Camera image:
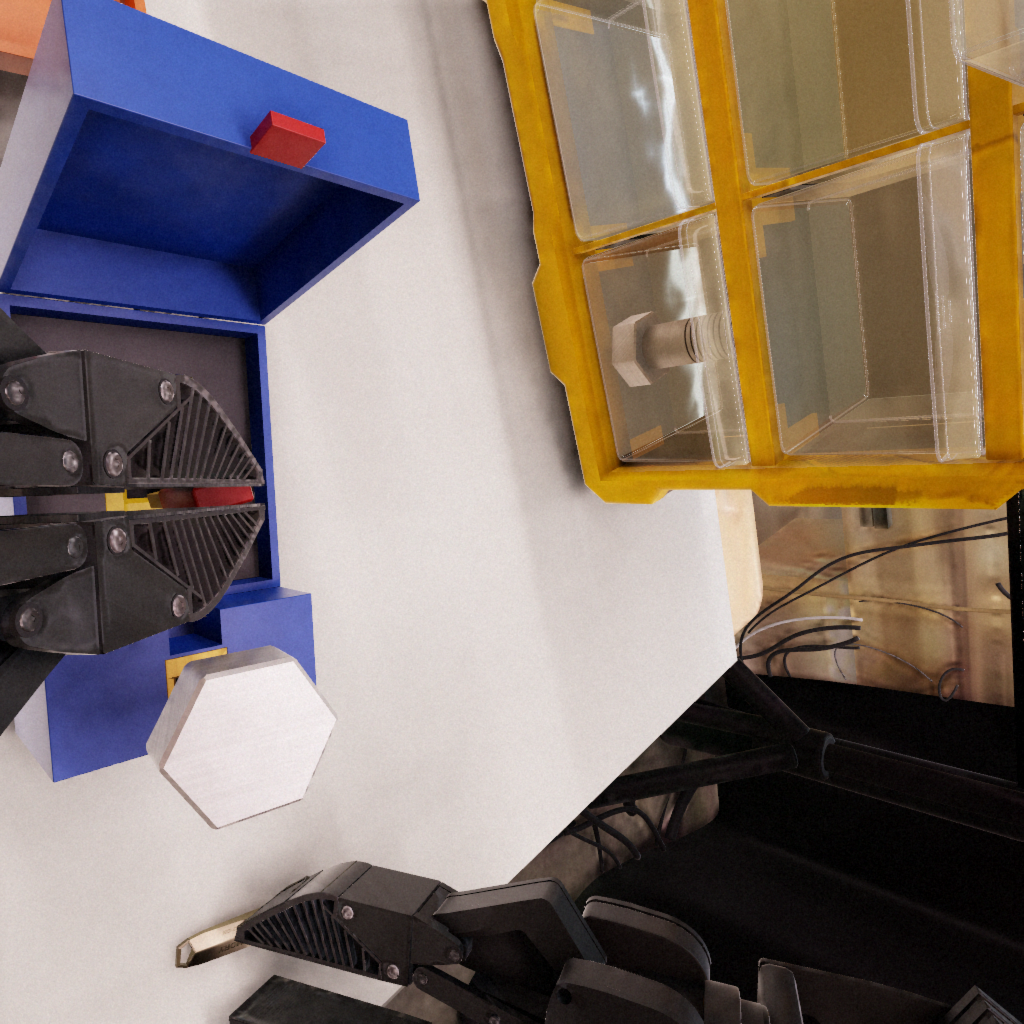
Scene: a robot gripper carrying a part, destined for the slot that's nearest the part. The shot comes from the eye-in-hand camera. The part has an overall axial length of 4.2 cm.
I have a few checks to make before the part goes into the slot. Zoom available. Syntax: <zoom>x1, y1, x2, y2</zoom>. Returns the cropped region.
<zoom>70, 420, 230, 580</zoom>
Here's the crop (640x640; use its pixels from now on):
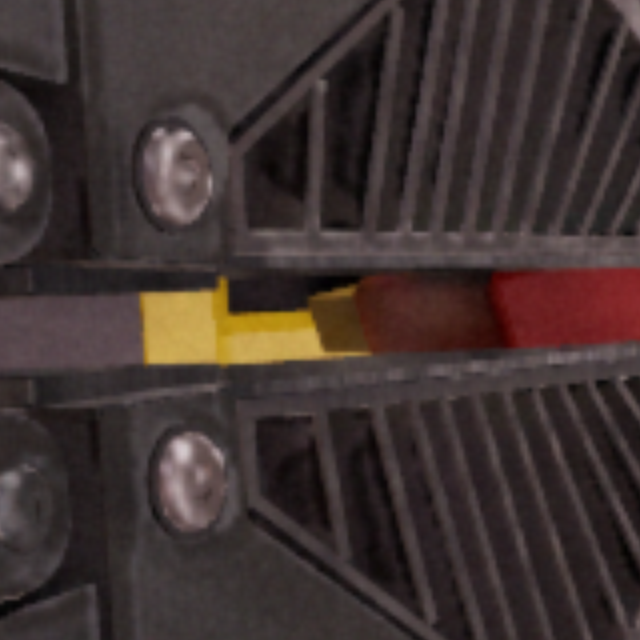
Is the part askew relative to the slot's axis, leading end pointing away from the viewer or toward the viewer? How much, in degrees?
1° toward
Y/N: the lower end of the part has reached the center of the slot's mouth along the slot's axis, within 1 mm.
No
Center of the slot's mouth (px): (318, 274)
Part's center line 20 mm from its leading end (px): (490, 303)
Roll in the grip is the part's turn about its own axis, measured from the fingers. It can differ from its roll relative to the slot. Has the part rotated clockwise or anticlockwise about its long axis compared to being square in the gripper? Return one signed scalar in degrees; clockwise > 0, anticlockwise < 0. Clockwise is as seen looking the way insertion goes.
-13
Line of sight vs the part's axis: 19°
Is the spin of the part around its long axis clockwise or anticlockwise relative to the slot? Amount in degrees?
12° anticlockwise
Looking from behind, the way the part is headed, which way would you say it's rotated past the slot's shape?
Counterclockwise.
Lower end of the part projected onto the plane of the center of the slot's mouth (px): (321, 304)
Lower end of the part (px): (389, 305)
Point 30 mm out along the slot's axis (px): (452, 274)
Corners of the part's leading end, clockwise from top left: (304, 297), (455, 259), (471, 313), (321, 353)
